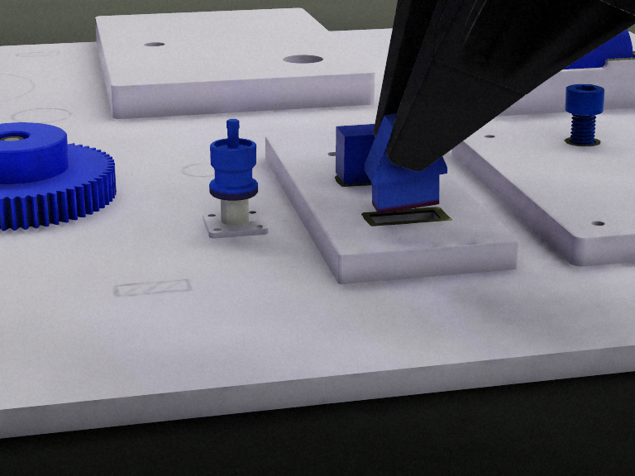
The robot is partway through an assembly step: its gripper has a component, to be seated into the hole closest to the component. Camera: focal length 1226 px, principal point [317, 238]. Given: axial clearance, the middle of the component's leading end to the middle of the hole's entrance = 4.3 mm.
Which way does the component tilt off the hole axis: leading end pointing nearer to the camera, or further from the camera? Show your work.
Leading end at [405, 203]
10 mm back along its center line: [405, 172]
If it were straight, that would be at [406, 170]
The difference has a component of 1.8 px nearer to the camera
At about 1.09 px/mm, that's 1.8 / 1.09 = 1.7 mm
Its tail end leans asin(1.7 / 10) = 10° that way, so its leading end points further from the camera
=> Further
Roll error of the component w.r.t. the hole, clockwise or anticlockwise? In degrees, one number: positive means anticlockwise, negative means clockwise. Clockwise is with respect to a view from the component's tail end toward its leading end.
3
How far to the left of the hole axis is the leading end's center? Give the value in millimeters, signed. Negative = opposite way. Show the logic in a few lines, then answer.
Leading end at [405, 203], hole at [404, 216]
Gap along the axis ≈ 4.3 mm
Pushed straight in, it lands at [405, 218]
Its miss has a component of 0.3 px to the right
Scale that way ≈ 3.54 px/mm
Offset = 0.3 / 3.54 = 0.1 mm
=> -0.1
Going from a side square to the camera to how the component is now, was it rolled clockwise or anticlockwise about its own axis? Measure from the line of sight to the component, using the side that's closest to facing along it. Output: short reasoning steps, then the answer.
Across its leading end, its midline runs from [374, 208] to [435, 199]
Square to the camera, that would run from [373, 204] to [437, 203]
So it's rolled about 18° anticlockwise
=> Anticlockwise
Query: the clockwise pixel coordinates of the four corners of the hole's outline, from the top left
[368, 214], [433, 209], [441, 218], [375, 223]
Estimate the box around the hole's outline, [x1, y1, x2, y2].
[368, 209, 441, 223]
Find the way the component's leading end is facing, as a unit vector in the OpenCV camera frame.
[0.04, 0.86, 0.50]
